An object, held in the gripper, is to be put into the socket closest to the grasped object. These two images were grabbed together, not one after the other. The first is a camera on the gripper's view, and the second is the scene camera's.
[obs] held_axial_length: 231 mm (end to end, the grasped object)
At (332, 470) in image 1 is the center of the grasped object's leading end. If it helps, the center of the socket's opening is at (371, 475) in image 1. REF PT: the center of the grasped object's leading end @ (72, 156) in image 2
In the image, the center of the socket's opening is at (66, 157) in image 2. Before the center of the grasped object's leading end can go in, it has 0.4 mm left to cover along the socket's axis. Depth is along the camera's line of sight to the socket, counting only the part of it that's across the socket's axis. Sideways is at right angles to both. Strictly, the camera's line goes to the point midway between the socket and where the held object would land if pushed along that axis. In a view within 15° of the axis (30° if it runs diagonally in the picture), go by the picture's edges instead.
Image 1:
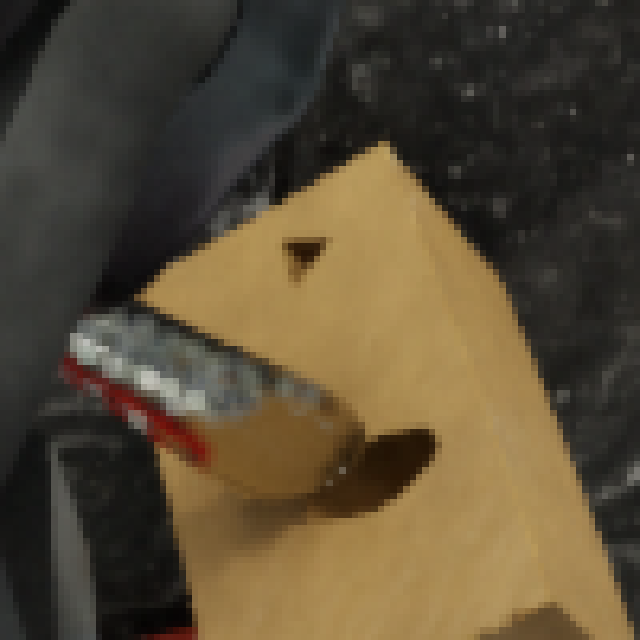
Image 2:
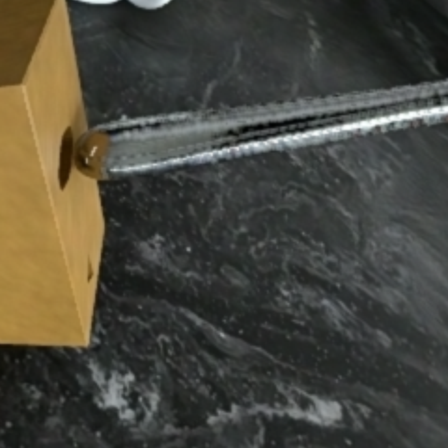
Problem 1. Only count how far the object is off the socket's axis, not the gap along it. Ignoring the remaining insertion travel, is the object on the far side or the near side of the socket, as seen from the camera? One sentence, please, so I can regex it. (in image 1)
It is on the far side.
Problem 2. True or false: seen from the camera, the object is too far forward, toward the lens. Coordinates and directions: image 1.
False
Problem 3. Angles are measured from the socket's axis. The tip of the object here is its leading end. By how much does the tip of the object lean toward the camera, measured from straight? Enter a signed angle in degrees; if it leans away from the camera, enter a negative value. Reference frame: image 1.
2.2°
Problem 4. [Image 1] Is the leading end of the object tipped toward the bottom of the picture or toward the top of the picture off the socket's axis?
Up
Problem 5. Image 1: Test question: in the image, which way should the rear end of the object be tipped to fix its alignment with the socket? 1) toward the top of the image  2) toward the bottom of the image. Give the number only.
1
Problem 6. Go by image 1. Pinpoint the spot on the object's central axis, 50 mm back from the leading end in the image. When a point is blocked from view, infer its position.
(144, 366)
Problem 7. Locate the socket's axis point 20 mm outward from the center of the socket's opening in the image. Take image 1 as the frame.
(317, 427)
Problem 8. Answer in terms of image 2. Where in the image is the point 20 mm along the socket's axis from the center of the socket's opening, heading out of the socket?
(144, 151)
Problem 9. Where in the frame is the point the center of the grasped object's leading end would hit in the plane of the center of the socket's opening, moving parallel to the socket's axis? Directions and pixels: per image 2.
(71, 156)
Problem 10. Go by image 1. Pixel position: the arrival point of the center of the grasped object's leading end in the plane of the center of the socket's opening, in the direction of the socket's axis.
(333, 471)
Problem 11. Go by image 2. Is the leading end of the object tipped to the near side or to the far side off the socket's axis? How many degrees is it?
Near side, 4.9°
